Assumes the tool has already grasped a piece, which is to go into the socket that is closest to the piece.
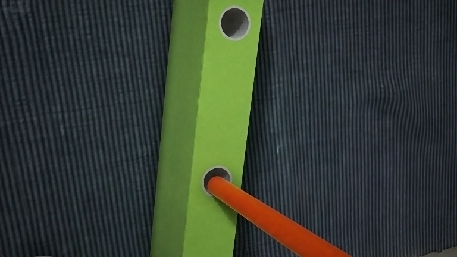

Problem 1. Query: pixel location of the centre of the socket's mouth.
x=217, y=181
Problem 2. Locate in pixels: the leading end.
x=215, y=185
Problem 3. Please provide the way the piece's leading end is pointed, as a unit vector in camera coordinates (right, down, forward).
[-0.43, -0.16, 0.89]
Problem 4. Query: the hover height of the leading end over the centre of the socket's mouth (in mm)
1
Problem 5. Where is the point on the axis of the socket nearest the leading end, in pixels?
x=217, y=182
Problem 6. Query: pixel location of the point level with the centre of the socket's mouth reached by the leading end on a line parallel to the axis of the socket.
x=215, y=184
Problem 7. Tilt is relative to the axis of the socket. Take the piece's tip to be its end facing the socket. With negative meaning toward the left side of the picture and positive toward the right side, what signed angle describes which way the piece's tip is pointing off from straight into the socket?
-4°
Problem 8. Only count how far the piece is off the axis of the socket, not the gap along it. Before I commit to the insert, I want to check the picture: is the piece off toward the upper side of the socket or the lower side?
It's off toward the lower side in the picture.
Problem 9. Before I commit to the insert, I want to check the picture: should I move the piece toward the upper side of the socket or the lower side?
Move it toward the upper side in the picture.
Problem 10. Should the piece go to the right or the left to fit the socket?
It should go to the right.
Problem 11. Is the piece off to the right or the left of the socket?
It's off to the left.
